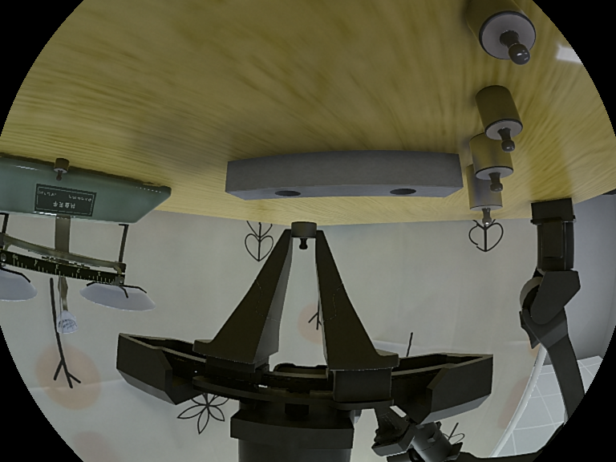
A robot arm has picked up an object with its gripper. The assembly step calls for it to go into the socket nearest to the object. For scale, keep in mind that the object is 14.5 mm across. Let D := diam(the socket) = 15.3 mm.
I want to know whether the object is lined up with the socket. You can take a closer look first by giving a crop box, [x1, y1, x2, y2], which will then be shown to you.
[240, 180, 350, 290]
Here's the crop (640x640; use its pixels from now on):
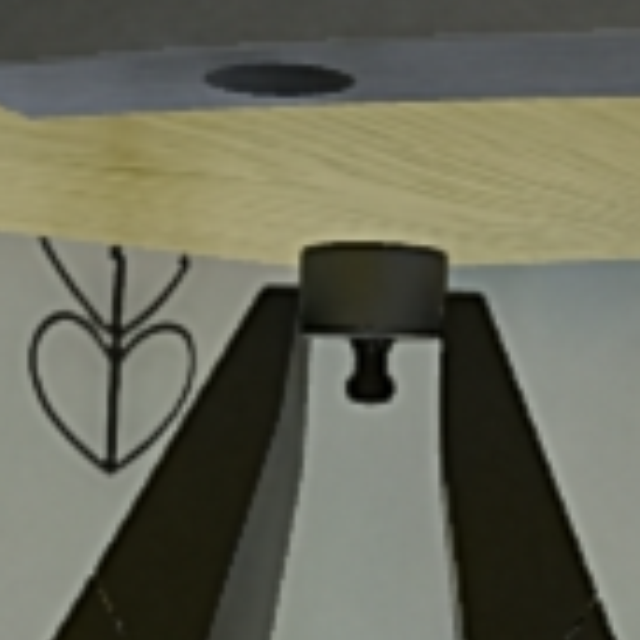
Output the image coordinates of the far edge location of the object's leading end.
(371,258)
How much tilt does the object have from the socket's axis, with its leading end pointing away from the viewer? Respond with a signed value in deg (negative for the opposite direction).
2
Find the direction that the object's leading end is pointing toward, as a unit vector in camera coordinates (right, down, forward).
[0.03, -1.00, 0.09]
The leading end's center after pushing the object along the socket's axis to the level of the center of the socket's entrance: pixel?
(377,77)
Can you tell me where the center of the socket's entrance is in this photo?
(279,81)
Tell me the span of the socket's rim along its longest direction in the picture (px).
152 px
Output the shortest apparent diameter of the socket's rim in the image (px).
34 px
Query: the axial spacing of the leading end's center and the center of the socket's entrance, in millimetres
17.2 mm
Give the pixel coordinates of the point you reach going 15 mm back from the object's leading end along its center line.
(369,403)
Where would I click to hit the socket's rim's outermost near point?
(276,63)
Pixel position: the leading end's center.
(374,250)
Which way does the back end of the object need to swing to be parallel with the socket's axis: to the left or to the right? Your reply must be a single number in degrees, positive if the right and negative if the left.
1
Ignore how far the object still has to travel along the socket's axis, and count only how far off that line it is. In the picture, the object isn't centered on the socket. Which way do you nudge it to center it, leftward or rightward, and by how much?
Leftward, 9.7 mm
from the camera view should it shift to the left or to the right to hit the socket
to the left
